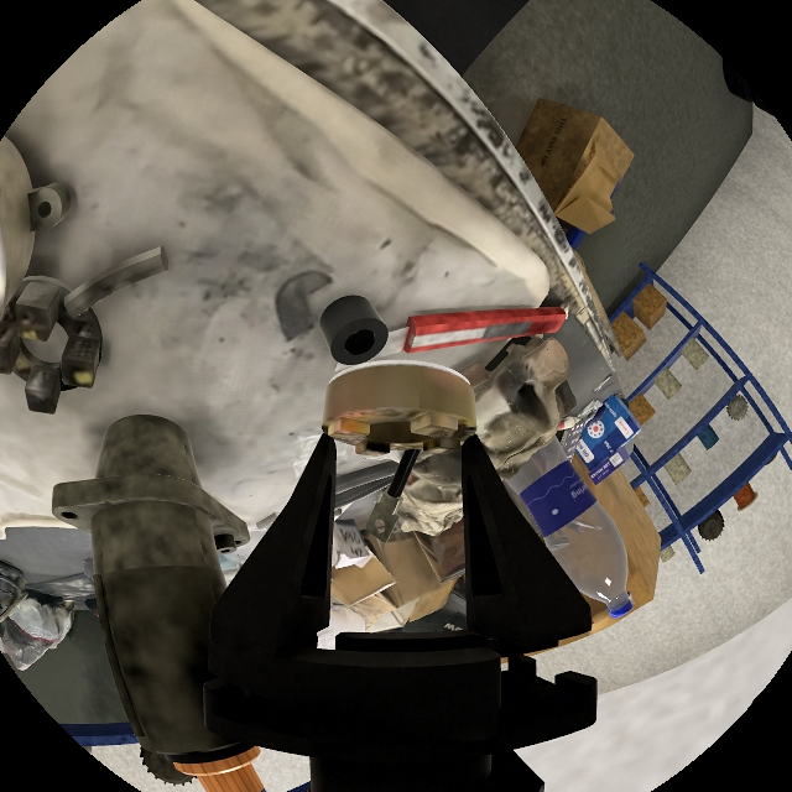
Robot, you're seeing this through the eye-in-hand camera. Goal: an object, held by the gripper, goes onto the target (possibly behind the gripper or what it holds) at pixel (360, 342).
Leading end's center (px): [399, 393]
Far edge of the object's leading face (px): [414, 416]
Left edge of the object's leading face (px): [333, 398]
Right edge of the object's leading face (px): [471, 388]
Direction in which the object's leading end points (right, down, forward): [0.01, -0.93, 0.38]
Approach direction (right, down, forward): [-0.42, -0.74, 0.52]
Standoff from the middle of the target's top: 31.0 mm
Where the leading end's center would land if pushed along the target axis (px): [368, 339]
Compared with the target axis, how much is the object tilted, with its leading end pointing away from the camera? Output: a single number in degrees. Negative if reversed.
-6
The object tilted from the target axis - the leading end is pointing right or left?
Right
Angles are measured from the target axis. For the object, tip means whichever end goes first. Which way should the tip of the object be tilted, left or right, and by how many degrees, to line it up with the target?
Left, 28 degrees
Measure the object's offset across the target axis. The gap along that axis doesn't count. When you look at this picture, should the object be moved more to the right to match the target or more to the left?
left
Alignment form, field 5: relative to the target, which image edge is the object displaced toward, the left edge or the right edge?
Right edge
